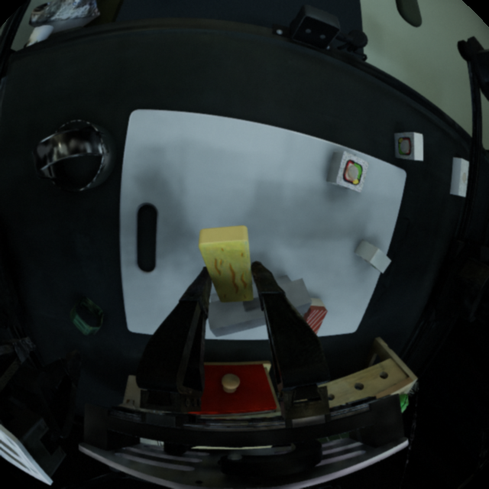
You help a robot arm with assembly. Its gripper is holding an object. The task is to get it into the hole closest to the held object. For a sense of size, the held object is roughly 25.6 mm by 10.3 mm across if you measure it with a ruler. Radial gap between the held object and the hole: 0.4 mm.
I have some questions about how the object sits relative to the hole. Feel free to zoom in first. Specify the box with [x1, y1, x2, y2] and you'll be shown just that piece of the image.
[150, 220, 290, 360]
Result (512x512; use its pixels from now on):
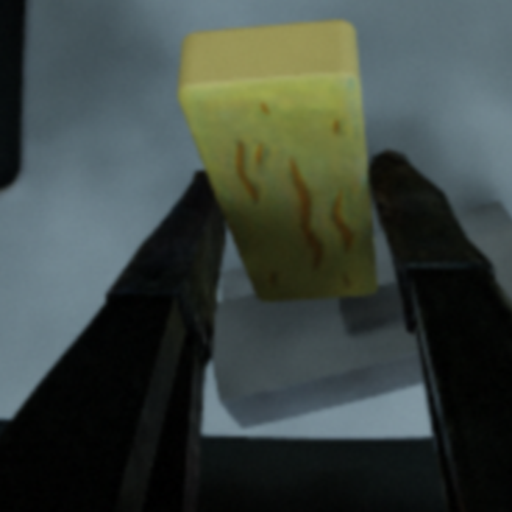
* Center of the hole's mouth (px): (392, 303)
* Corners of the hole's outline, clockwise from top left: (336, 296), (436, 270), (449, 308), (347, 336)
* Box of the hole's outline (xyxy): [336, 270, 449, 336]
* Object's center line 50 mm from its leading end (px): (287, 152)
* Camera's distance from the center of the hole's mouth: 20.9 cm
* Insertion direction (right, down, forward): [0.07, 0.59, 0.80]
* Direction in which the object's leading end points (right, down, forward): [0.07, 0.60, 0.80]
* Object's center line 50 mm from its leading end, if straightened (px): (286, 155)
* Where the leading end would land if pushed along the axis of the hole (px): (330, 328)
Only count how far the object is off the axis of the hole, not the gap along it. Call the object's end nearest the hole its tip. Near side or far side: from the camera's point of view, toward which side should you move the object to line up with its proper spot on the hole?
Far side
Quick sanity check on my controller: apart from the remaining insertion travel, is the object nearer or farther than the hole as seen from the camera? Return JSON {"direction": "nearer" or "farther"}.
{"direction": "nearer"}
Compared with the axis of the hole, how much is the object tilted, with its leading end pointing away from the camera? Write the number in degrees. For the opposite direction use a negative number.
-0.7
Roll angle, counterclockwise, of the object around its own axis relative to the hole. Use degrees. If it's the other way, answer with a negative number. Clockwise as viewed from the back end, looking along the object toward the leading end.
-11.2
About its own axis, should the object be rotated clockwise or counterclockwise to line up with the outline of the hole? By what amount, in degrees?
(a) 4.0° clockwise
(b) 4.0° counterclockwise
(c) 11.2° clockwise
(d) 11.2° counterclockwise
d
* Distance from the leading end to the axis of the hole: 16.9 mm
